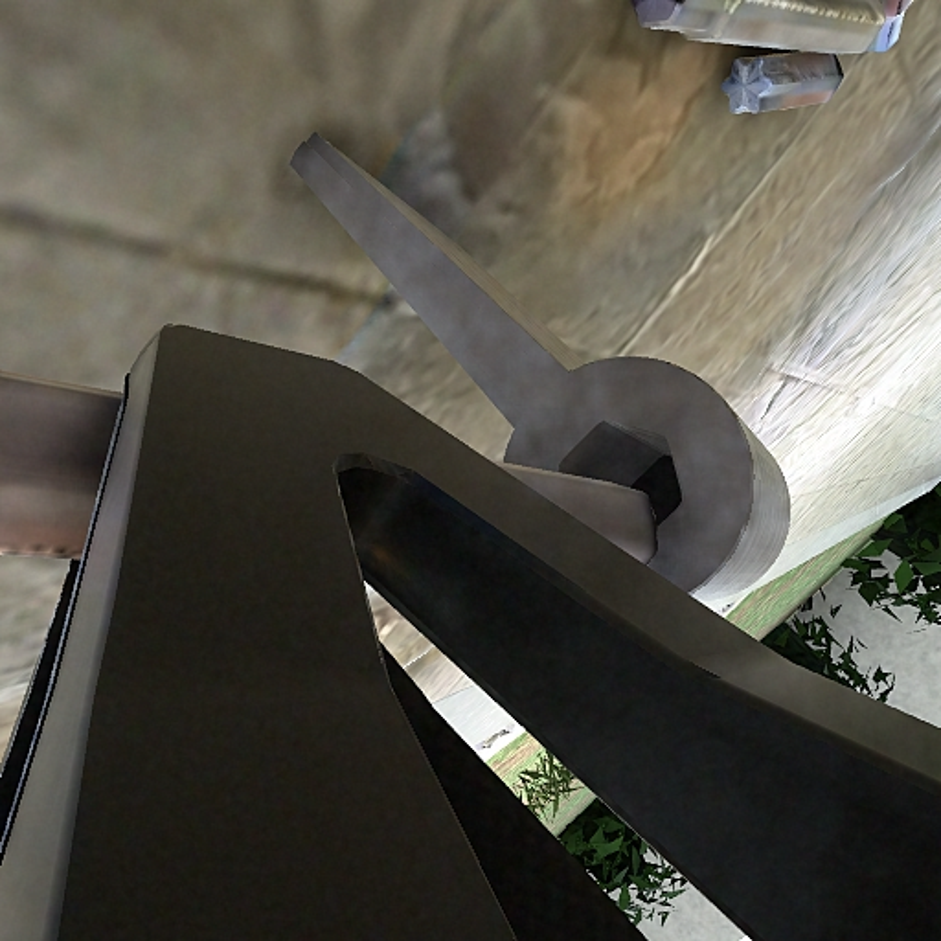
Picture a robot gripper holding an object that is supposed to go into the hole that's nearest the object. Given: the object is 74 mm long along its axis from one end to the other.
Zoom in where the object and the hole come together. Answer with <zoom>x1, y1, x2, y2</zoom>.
<zoom>430, 380, 840, 790</zoom>
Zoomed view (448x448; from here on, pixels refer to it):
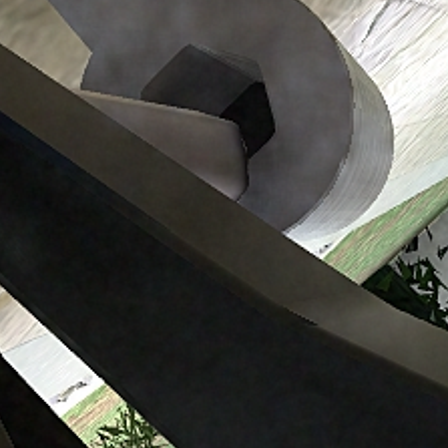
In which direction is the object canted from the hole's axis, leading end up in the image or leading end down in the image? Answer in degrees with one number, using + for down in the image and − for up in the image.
3
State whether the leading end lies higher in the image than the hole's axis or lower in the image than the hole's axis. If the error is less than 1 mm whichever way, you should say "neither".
lower
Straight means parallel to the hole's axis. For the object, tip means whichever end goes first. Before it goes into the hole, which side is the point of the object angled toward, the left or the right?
It's angled toward the right.
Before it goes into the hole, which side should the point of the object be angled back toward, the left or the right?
It should be angled back toward the left.
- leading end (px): (206, 169)
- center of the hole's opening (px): (205, 111)
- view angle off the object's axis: 38°
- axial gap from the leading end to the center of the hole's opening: 4 mm
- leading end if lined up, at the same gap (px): (195, 107)
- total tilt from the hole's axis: 23°
